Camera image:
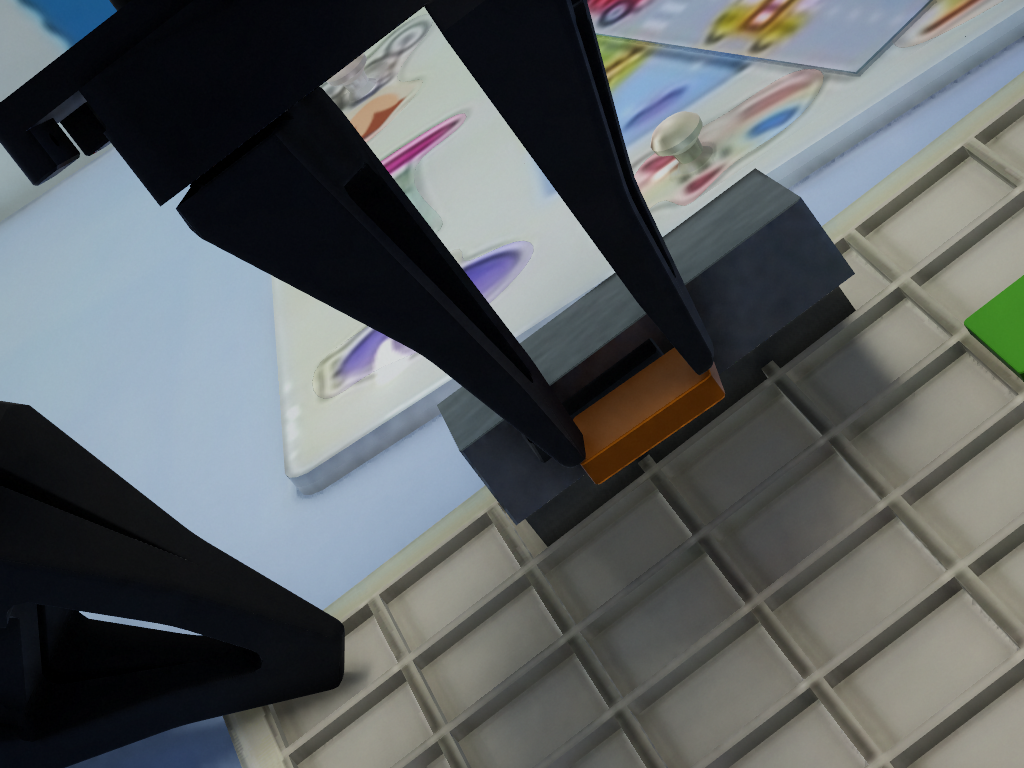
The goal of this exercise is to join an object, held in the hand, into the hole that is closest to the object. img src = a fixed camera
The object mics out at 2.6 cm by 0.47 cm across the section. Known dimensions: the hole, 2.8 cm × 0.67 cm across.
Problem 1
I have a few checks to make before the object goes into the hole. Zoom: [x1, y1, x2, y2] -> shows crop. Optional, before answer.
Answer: [460, 230, 850, 620]
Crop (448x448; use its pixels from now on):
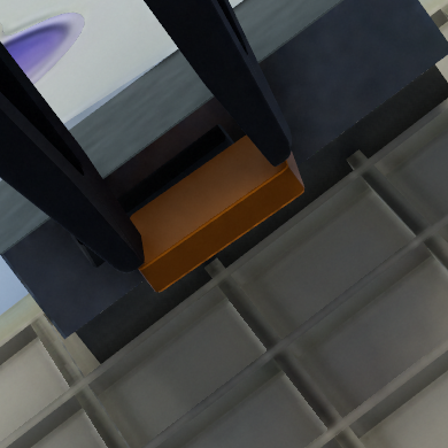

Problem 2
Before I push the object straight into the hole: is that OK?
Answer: No. Swing the object's back end 5° right and 5° up in the image, pivoting on its leading end. Shift the object 7 mm left and 3 mm down in the image. Then slide it straight in.

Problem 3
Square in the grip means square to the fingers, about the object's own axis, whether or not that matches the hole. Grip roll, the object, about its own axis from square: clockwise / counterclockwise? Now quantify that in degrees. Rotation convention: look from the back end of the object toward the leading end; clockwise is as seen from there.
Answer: 1° clockwise

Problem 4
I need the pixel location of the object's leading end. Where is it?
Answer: (208, 179)

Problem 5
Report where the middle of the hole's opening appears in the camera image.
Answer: (157, 196)

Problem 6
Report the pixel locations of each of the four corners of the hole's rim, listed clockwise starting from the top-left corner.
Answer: (69, 234), (219, 122), (245, 157), (95, 269)

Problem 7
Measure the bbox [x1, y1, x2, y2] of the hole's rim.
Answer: [69, 122, 245, 269]

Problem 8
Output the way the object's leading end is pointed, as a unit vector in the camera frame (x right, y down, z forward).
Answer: [-0.03, -0.28, 0.96]

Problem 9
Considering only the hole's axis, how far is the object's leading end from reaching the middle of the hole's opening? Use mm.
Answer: Unclear when looking along the axis: roughly 0 to 18 mm. A side view would settle it.

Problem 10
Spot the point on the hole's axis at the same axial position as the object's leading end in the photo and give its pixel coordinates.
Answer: (162, 202)

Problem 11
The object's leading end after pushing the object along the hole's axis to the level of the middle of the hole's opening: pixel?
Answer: (203, 172)
